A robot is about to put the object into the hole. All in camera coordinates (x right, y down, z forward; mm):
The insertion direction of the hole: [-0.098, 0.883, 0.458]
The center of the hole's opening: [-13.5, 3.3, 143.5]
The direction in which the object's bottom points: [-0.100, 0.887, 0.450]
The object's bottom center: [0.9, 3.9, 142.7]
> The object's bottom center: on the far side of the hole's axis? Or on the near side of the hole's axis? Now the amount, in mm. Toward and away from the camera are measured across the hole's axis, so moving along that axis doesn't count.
Near side, 0.9 mm

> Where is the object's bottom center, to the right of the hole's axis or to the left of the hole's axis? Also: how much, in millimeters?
Right, 14.4 mm

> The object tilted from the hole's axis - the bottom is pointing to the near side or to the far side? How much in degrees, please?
Near side, 1°
